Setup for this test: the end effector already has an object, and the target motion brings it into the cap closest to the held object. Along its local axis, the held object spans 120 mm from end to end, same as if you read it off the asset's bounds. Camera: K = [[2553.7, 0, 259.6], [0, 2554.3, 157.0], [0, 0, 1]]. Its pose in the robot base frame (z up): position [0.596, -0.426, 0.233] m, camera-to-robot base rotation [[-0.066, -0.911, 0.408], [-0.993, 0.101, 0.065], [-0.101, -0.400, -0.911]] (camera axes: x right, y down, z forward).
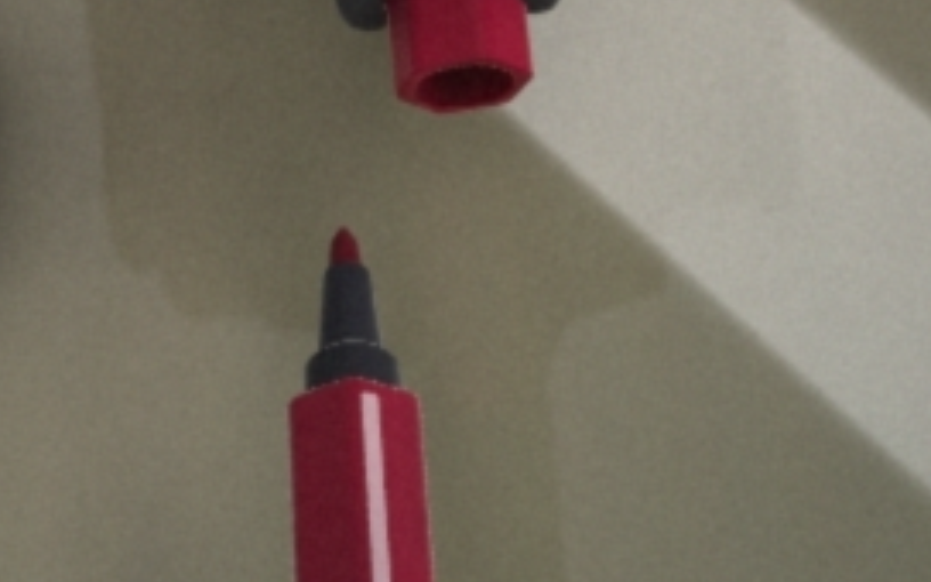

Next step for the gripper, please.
Tilt the object's tail end 16° away from the camera, pivoting on its leading end. Shift the object 10.9 mm right and 4.3 mm away from the camera. Then guide it straight in.

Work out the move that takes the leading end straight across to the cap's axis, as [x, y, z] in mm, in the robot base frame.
[0.1, -10.9, -4.5]

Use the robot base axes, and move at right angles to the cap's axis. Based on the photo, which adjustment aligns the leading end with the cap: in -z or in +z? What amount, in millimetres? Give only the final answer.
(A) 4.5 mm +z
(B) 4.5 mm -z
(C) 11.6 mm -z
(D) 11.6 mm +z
B

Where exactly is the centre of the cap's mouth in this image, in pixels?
(464,87)

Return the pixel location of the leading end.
(343,227)

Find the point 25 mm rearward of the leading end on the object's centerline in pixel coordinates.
(359,500)

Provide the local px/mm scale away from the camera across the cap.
4.9

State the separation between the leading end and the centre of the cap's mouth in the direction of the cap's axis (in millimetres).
13.0 mm

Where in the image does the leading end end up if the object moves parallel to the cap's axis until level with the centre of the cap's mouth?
(330,79)

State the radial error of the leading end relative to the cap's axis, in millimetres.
11.7 mm
